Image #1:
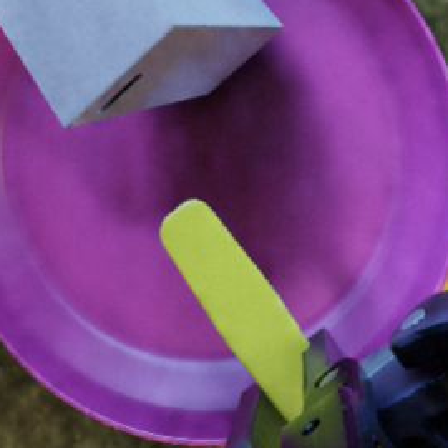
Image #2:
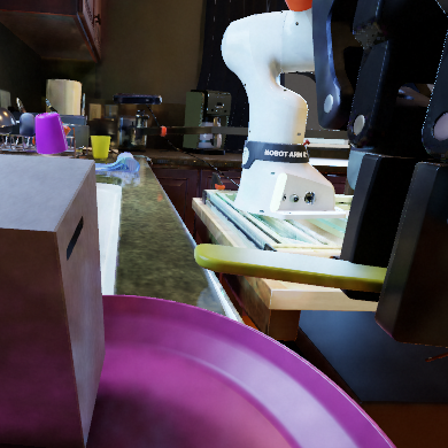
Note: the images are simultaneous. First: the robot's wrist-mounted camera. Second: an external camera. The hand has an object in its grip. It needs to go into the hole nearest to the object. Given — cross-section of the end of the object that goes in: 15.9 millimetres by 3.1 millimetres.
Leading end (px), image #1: (174, 209)
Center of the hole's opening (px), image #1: (119, 93)
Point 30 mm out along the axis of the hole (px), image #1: (187, 192)
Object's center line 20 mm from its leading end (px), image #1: (226, 283)
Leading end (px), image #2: (195, 254)
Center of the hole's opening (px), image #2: (75, 236)
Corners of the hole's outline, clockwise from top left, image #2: (82, 214), (83, 225), (67, 262), (65, 250)
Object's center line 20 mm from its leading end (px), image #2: (276, 265)
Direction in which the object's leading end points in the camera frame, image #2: [-0.99, -0.13, 0.02]
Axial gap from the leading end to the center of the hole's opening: 31 mm
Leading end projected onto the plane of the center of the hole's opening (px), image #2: (70, 245)
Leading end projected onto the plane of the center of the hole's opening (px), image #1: (105, 105)
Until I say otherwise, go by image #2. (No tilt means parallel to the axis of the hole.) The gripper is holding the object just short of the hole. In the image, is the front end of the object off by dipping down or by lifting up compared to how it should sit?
up
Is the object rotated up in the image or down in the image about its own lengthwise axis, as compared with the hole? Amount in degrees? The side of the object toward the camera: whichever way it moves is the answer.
21° up
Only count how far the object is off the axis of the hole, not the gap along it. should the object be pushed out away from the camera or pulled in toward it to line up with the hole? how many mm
pushed out away from the camera, 4 mm
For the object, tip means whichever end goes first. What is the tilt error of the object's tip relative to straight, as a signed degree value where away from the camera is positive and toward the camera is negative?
-2°
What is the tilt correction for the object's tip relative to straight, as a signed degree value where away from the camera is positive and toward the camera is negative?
+2°
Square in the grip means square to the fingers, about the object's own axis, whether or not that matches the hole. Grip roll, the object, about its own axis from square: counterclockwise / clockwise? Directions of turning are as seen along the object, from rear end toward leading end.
Clockwise
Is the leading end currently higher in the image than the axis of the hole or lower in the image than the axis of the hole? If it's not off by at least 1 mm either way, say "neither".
Lower
